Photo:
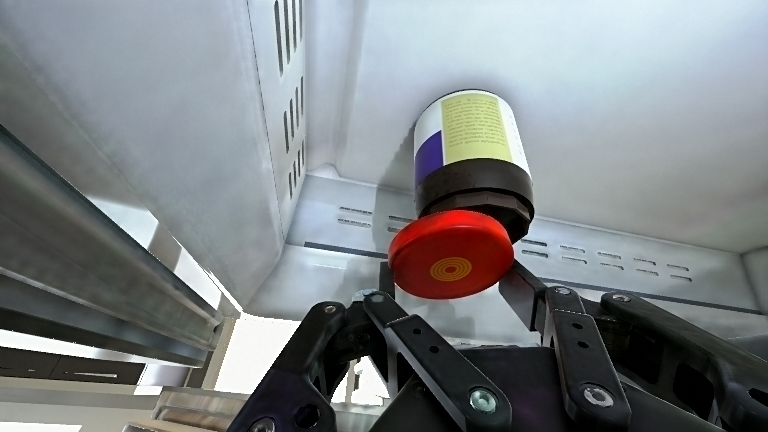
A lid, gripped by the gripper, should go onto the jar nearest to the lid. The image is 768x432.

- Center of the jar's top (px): (474, 233)
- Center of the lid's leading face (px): (446, 252)
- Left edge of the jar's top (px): (423, 236)
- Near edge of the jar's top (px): (474, 204)
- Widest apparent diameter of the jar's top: 106 px
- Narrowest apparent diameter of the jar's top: 49 px
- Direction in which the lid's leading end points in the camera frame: [-0.02, -0.70, 0.72]
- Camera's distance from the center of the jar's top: 16.8 cm
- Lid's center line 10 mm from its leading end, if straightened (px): (447, 270)
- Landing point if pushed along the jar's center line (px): (445, 231)
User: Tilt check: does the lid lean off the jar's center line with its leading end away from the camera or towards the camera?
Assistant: Away
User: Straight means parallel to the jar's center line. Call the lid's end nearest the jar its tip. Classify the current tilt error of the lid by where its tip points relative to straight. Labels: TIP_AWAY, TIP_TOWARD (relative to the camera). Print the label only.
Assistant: TIP_AWAY
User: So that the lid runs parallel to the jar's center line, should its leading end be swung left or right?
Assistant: Right
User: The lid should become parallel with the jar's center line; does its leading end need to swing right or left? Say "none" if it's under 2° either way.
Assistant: Right
